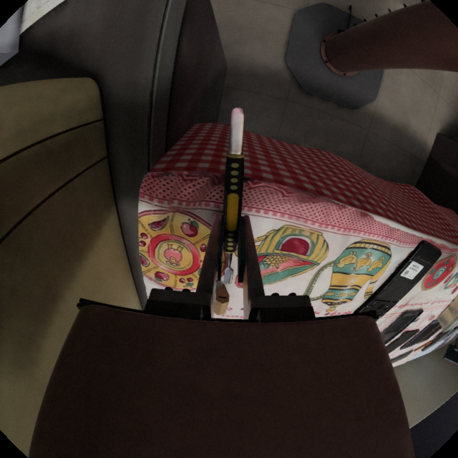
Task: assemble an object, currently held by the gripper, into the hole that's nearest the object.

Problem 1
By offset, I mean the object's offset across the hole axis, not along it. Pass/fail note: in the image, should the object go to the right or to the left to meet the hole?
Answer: To the left
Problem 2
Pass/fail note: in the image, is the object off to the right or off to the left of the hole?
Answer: Off to the right
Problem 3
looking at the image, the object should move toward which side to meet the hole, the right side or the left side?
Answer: the left side
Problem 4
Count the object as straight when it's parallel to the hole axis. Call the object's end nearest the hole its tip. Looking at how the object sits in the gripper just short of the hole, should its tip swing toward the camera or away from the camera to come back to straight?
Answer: Its tip should swing 6.0° toward the camera.
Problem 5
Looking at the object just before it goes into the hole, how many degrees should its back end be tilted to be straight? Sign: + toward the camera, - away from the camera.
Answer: -6.0°
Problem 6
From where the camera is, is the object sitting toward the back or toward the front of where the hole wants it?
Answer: back
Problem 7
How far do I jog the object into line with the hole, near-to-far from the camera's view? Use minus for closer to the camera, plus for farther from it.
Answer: -8 mm
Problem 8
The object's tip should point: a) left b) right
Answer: a
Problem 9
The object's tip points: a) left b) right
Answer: b
